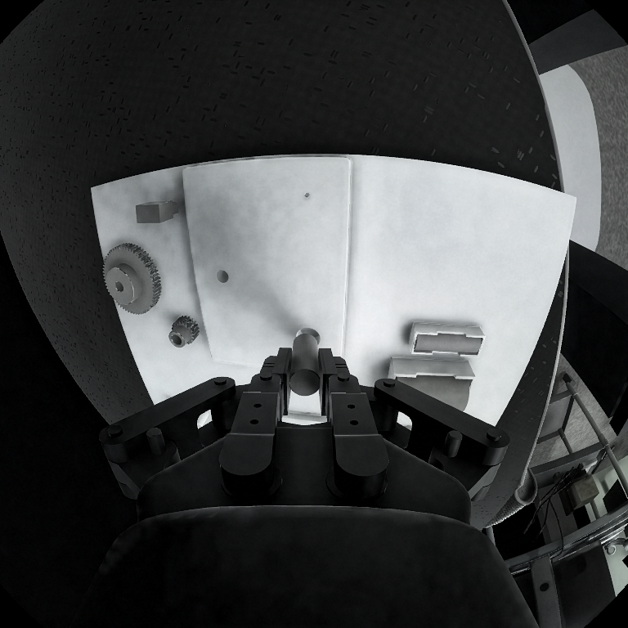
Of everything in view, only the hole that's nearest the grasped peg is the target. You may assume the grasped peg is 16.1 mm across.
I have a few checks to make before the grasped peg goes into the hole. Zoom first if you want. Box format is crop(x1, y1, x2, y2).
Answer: crop(210, 290, 350, 430)
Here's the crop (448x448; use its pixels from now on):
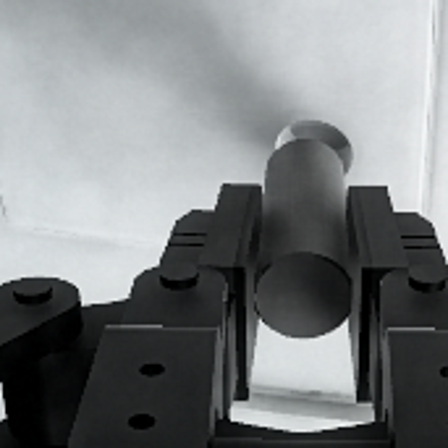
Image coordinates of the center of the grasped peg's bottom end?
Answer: (304, 174)
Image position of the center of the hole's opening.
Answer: (313, 153)
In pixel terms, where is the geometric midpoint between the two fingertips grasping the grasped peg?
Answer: (303, 252)
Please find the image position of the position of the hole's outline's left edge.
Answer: (276, 142)
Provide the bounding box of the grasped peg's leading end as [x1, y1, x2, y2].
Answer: [265, 137, 343, 209]
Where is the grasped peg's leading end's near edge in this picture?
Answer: (314, 138)
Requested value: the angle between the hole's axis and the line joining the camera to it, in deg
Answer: 35°
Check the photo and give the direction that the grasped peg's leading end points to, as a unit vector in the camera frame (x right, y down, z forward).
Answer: [-0.02, -0.30, 0.95]
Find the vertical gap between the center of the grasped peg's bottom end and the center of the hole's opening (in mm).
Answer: 12 mm
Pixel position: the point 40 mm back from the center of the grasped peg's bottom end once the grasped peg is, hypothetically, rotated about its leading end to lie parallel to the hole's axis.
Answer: (265, 305)
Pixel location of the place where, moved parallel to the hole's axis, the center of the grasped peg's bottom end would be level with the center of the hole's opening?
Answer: (314, 142)
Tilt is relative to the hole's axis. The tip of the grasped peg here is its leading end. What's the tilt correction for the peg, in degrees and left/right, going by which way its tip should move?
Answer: 6° right
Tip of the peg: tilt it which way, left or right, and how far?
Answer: 6° to the right
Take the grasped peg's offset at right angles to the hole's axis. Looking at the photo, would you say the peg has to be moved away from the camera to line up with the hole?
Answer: Yes
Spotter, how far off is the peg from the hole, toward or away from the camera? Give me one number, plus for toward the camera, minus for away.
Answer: +3 mm
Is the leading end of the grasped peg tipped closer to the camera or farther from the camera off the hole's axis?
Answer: farther
